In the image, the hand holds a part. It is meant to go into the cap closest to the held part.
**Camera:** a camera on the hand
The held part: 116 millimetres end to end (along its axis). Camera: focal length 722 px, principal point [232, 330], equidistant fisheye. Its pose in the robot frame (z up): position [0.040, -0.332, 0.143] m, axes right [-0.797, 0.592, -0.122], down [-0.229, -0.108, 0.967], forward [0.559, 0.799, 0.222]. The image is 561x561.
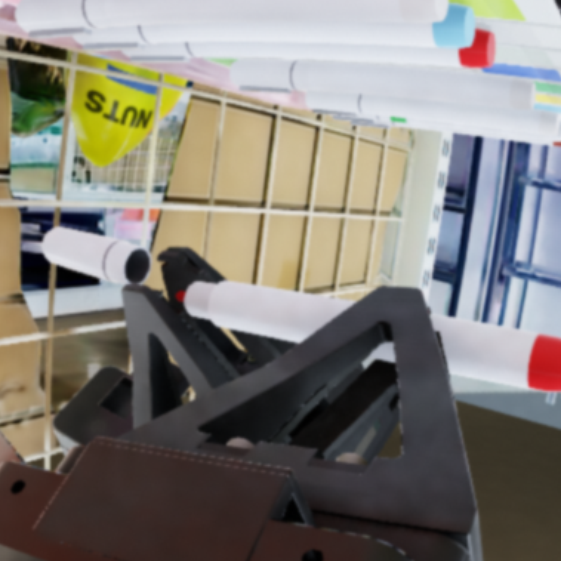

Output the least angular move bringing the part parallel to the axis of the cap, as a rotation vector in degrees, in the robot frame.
[0, 6, -3]
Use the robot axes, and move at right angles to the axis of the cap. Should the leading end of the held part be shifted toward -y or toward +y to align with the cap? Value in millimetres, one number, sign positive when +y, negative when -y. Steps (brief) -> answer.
Move toward the bottom of the picture ≈ -5.2 mm, along [0.02, -0.24, 0.97]
Move further from the camera ≈ 1.8 mm, along [0.01, 0.97, 0.24]
y: -5.2 × -0.24 + 1.8 × 0.97 = 3.0 mm
=> 3.0
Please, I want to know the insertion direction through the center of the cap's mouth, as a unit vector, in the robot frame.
[1.00, 0.00, -0.02]
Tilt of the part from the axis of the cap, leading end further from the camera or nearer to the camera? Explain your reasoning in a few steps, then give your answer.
Leading end at [176, 295]
50 mm back along its center line: [318, 320]
If it were straight, that would be at [321, 338]
The difference has a component of 5.8 px nearer to the camera
At about 1.75 px/mm, that's 5.8 / 1.75 = 3.3 mm
Its back end leans asin(3.3 / 50) = 4° that way, so its leading end points further from the camera
=> Further
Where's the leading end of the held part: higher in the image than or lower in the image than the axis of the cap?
Lower
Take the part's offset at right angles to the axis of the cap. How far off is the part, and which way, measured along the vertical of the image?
5.2 mm toward the bottom
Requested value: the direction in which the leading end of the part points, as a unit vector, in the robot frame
[1.00, 0.05, 0.08]
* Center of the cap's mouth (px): [137, 266]
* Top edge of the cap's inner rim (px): [142, 249]
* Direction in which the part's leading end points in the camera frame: [-0.78, -0.16, 0.61]
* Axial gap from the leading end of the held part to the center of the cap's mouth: 20.2 mm
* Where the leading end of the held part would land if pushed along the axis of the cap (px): [129, 281]
